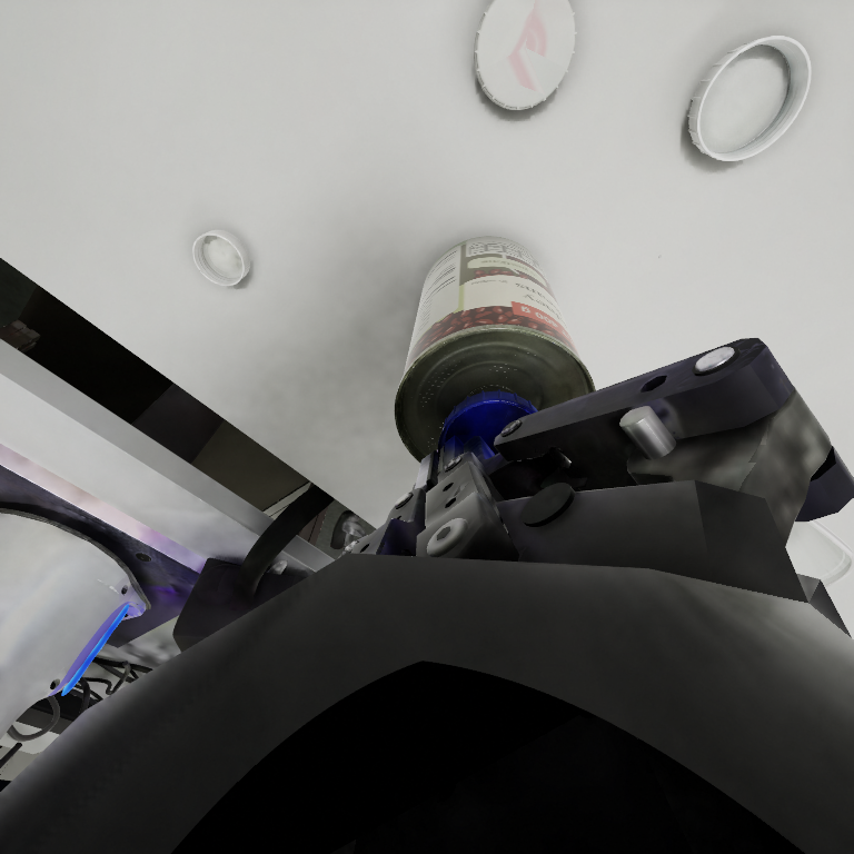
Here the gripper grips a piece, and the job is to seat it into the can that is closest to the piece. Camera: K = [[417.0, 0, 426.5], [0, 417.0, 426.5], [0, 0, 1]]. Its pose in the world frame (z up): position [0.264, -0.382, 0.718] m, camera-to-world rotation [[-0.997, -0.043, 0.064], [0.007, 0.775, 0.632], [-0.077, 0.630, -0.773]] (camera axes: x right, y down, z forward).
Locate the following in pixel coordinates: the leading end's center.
(493, 438)
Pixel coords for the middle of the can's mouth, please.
(492, 419)
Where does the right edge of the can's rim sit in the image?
(594, 412)
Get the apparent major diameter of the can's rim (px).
198
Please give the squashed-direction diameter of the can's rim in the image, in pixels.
155
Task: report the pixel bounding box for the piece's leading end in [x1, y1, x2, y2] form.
[441, 389, 547, 483]
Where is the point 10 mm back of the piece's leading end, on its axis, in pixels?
(494, 451)
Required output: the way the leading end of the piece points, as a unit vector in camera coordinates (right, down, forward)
[0.11, -0.42, 0.90]
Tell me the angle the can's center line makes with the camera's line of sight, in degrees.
38
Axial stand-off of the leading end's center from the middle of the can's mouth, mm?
6.4 mm
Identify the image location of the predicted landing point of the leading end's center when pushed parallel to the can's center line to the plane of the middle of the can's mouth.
(493, 427)
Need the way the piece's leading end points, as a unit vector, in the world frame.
[-0.04, 0.25, -0.97]
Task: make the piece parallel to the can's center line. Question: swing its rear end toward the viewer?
no
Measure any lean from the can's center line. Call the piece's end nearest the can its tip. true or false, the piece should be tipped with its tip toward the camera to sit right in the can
true
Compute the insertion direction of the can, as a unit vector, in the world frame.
[0.00, 0.00, -1.00]
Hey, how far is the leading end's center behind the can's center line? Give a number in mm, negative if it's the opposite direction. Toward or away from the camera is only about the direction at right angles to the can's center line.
3.9
